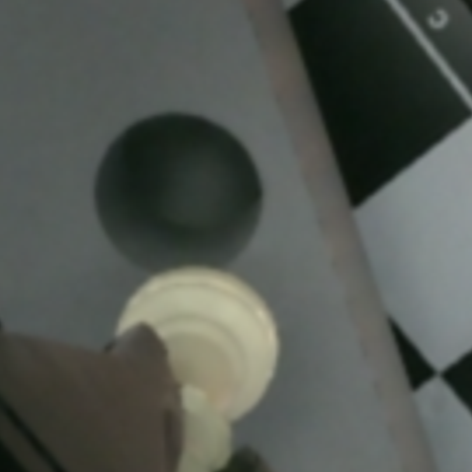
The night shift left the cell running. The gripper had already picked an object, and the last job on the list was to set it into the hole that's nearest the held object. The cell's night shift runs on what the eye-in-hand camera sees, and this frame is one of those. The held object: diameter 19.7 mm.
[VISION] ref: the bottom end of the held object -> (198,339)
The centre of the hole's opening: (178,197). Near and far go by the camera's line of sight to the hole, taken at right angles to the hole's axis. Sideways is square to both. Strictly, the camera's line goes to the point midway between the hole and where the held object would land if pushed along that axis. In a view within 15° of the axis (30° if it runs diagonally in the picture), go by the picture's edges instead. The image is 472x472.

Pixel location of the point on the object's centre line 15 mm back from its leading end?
(182,394)

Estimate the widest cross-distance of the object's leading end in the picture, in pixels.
160 px

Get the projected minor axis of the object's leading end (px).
143 px

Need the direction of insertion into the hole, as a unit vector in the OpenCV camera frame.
[0.08, -0.42, 0.90]

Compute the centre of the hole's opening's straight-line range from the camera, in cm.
22.9 cm

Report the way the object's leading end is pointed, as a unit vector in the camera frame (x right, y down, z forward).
[0.10, -0.50, 0.86]

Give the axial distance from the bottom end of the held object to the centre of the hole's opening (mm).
30.4 mm

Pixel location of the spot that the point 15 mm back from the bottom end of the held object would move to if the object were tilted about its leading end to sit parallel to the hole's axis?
(184,383)

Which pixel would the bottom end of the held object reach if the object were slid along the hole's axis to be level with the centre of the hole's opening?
(222,266)

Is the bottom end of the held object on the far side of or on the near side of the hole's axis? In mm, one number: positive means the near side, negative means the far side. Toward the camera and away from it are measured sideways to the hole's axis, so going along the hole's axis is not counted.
-6.9

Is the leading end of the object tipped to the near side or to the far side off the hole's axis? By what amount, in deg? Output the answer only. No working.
near side, 5.2°
